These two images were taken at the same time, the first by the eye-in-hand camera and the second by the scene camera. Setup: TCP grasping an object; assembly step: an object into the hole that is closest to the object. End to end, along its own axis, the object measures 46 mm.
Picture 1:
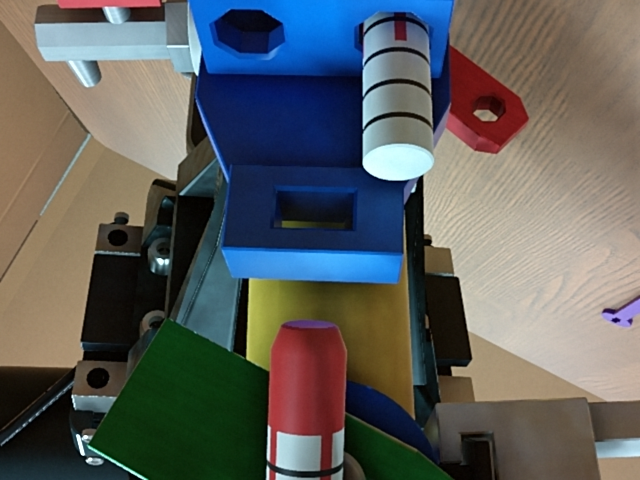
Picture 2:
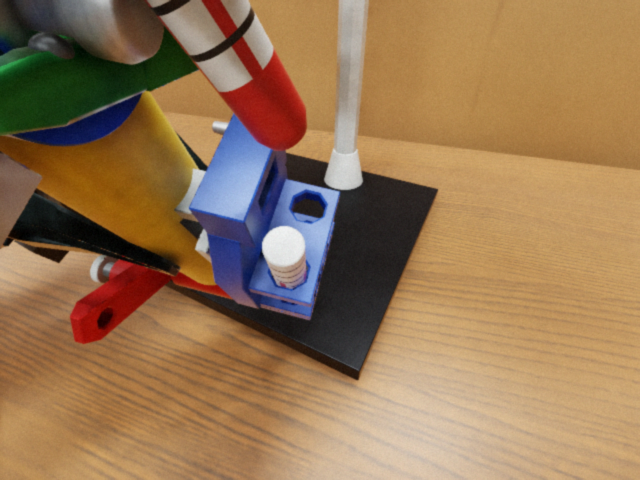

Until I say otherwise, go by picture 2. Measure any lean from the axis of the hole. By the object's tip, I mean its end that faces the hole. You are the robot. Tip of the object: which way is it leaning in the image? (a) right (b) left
a
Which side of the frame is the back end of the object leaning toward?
Left
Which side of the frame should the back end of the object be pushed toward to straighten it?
Right
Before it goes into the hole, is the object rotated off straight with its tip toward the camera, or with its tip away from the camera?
It's rotated with its tip toward the camera.
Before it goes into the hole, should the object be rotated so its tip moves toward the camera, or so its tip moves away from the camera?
It should be rotated so its tip moves away from the camera.
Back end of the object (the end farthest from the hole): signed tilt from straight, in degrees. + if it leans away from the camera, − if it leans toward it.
10°
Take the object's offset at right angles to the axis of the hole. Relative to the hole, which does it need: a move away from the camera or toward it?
away
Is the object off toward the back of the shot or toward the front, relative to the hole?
Toward the front
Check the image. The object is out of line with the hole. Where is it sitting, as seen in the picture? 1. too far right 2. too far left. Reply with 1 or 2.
2
